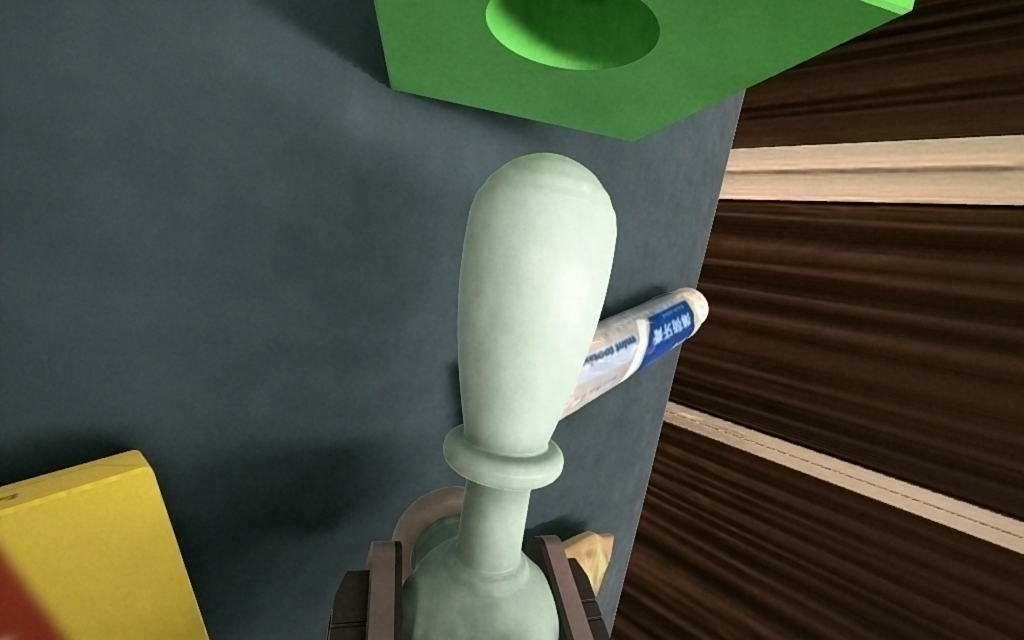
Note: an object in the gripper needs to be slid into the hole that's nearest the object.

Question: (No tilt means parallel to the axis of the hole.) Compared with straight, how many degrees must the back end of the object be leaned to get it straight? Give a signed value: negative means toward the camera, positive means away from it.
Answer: +3°

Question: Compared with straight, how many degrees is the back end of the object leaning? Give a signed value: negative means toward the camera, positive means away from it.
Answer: -3°

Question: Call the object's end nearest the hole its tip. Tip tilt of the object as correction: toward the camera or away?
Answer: As correction, the tip should be tilted 3° toward the camera.

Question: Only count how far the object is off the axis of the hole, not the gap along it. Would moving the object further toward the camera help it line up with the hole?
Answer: Yes

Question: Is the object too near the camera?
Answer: No
